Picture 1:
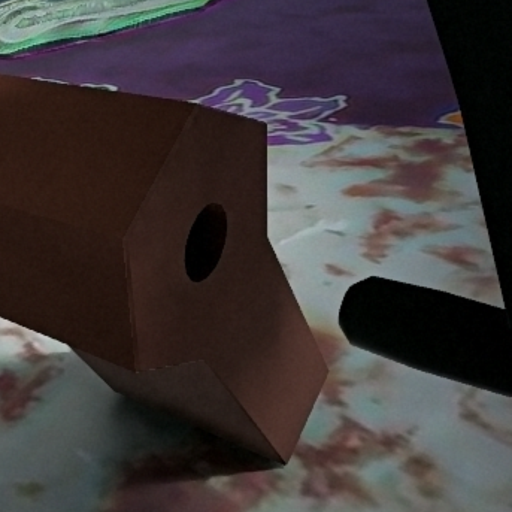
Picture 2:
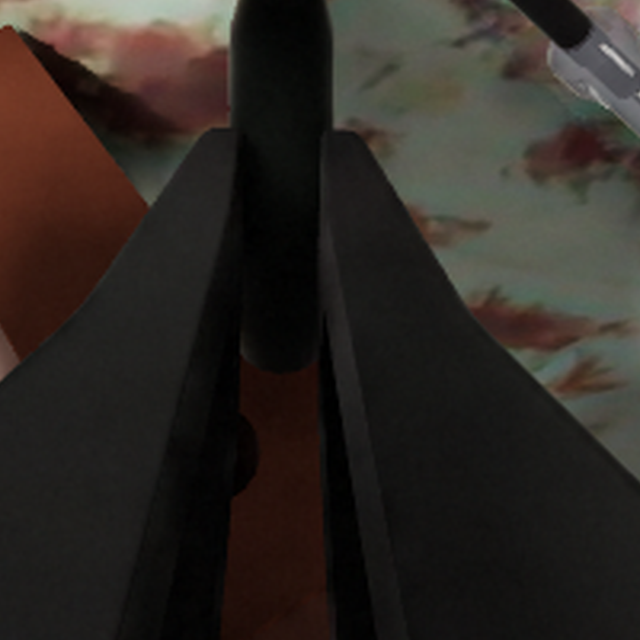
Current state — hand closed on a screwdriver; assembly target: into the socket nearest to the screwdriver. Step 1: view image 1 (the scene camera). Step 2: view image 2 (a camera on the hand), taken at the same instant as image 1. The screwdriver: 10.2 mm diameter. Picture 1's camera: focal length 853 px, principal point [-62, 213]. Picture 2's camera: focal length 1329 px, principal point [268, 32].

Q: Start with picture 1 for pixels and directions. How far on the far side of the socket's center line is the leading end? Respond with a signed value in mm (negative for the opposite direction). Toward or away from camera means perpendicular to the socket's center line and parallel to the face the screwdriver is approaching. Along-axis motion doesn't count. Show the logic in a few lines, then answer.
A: Picture 1: leading end at [347, 306], socket at [206, 242]
Picture 2: leading end at [281, 344], socket at [204, 452]
Let g be the gap along the axis, d the offset away from picture 1's camera, and s the offset downward in picture 1
s ≈ 3.4 mm
In picture 1 it looks 19.3 mm out along the axis: 0.9 g + 0.43 d - 0.01 s = 19.3
In picture 2 it looks 8.3 mm across the axis (right is positive): -0.78 d + 0.62 s = 8.3
Solving: g = 25.3 mm, d = -7.9 mm
Answer: -7.9
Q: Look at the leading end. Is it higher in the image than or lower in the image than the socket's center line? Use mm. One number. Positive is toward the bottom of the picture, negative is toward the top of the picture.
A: 3.4
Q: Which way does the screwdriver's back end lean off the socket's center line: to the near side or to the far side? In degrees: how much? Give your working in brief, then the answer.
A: Leading end at [347, 306]
10 mm back along its center line: [430, 330]
If it were straight, that would be at [430, 330]
The difference has a component of 0.5 px to the far side
At about 2.01 px/mm, that's 0.5 / 2.01 = 0.2 mm
Its back end leans asin(0.2 / 10) = 1° that way, so its leading end points to the near side
Answer: Far side, 1°
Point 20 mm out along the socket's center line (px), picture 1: [334, 277]
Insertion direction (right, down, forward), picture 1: [-0.70, -0.22, 0.68]
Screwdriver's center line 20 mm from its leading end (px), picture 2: [281, 219]
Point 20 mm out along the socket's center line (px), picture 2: [200, 357]
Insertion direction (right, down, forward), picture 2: [-0.01, 0.72, 0.69]
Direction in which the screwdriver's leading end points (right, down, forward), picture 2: [0.01, 0.73, 0.68]
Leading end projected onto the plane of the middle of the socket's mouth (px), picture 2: [277, 466]
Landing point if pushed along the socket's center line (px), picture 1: [177, 256]
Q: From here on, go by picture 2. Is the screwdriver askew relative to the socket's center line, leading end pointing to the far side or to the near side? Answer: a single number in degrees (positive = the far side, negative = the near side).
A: -1
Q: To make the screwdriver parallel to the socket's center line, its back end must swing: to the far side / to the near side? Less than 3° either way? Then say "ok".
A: ok
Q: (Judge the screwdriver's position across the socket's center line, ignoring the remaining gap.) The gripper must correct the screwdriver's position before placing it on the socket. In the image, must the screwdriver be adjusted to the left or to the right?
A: To the left
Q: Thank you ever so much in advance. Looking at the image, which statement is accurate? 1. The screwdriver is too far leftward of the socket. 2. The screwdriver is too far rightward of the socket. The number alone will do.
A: 2
